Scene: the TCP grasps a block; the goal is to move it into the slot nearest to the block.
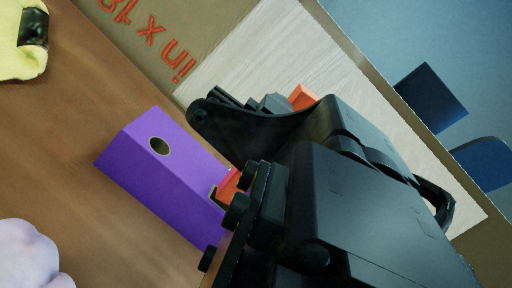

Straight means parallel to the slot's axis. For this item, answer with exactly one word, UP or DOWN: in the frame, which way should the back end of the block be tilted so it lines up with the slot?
DOWN
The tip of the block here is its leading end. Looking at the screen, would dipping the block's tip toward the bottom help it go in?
No
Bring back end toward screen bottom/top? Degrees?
Toward screen bottom, 9°
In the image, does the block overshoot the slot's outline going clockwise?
No.
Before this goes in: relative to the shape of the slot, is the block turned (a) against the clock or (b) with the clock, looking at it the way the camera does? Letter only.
a
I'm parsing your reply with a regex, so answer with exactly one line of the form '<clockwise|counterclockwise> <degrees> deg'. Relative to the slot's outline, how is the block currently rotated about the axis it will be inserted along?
counterclockwise 8 deg
